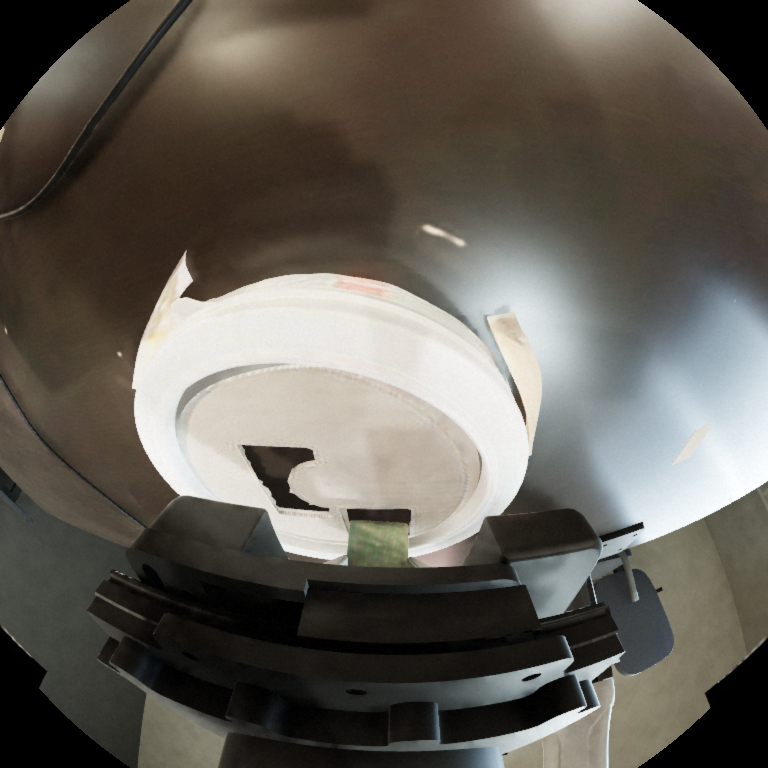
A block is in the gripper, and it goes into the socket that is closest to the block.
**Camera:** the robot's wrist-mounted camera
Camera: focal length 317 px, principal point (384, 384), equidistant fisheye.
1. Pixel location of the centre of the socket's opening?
(377, 523)
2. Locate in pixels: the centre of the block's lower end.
(377, 531)
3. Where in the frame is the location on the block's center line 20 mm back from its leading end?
(376, 565)
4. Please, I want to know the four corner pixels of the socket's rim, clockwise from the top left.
(338, 508), (411, 508), (410, 535), (348, 535)
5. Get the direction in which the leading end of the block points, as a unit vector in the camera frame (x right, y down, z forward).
[0.03, -0.63, 0.78]
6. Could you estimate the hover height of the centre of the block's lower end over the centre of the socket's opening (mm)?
3 mm
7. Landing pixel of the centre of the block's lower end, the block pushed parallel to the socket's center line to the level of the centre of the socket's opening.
(378, 526)
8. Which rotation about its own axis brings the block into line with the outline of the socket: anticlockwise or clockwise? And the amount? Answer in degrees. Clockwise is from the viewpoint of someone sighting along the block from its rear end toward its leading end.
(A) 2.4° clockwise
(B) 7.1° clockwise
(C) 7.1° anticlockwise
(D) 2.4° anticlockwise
C
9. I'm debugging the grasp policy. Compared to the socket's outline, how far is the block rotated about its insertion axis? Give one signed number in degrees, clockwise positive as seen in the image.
7.1°
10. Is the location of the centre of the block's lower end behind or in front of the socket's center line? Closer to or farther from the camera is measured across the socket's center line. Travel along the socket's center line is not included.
Behind
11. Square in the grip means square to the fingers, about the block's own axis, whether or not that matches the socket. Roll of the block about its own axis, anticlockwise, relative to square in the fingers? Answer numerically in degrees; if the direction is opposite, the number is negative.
-2.4
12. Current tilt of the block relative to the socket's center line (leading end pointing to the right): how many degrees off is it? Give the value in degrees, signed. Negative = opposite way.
0.1
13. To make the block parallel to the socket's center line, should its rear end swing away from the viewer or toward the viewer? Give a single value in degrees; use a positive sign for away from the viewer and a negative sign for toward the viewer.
0.3
